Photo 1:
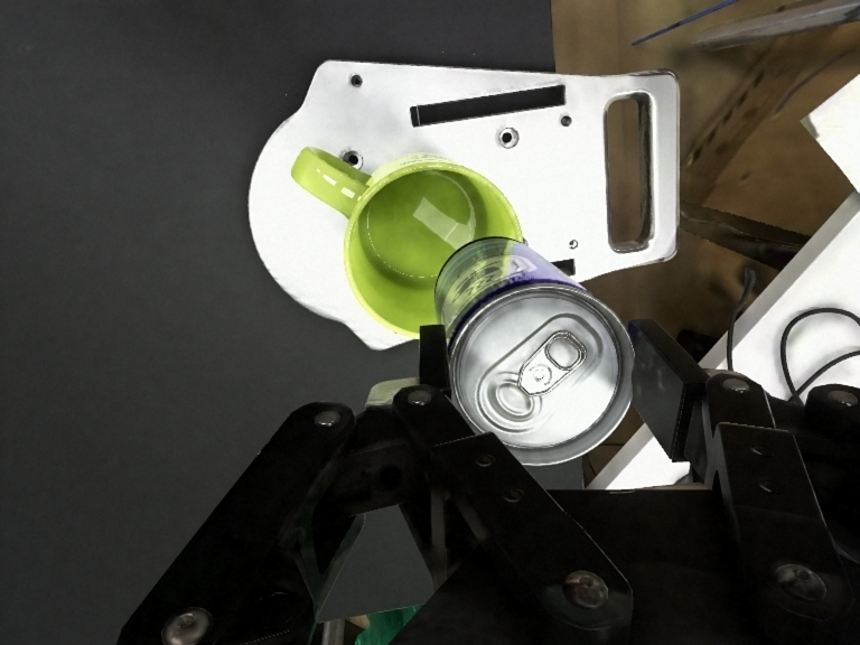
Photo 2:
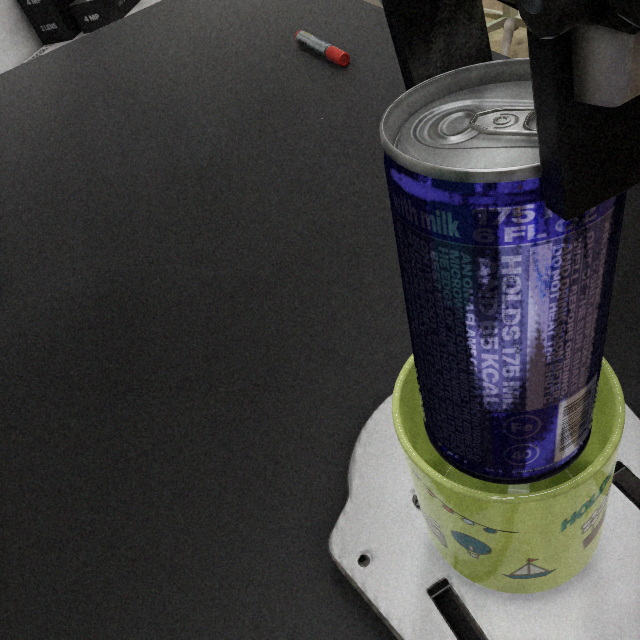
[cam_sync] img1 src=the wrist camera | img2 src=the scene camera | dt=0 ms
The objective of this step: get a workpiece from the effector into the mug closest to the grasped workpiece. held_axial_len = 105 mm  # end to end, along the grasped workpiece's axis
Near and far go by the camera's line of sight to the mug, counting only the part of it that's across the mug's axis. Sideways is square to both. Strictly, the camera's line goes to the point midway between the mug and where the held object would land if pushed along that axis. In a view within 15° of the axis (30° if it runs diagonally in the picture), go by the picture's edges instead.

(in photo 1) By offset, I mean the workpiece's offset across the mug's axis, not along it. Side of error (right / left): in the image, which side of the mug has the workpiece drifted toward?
Right

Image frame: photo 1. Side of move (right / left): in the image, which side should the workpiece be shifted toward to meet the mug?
Left

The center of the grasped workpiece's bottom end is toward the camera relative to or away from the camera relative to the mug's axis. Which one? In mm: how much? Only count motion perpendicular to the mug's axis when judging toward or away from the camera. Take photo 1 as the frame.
away, 21.4 mm

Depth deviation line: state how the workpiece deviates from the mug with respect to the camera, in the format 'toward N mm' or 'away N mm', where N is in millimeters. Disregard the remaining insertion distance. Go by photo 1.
away 21.4 mm

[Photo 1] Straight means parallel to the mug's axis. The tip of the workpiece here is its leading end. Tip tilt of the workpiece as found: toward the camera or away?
As found, the tip is tilted 5° away from the camera.

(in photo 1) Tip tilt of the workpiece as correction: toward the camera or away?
As correction, the tip should be tilted 5° toward the camera.
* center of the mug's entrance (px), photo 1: (434,256)
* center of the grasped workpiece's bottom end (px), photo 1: (493,295)
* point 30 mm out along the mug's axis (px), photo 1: (440,271)
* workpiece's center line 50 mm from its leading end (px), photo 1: (510,325)
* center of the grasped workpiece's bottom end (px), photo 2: (504,415)
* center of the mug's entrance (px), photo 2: (501,396)
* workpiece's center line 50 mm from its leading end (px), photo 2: (503,299)
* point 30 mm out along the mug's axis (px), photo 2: (498,347)
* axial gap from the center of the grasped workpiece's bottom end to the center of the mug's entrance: 27.5 mm
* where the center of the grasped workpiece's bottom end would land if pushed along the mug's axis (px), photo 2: (507,457)
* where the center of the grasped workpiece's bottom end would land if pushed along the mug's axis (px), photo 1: (483,279)

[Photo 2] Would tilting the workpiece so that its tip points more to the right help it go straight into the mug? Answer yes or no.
yes

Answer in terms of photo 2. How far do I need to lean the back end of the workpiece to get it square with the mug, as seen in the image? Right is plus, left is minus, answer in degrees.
-2°
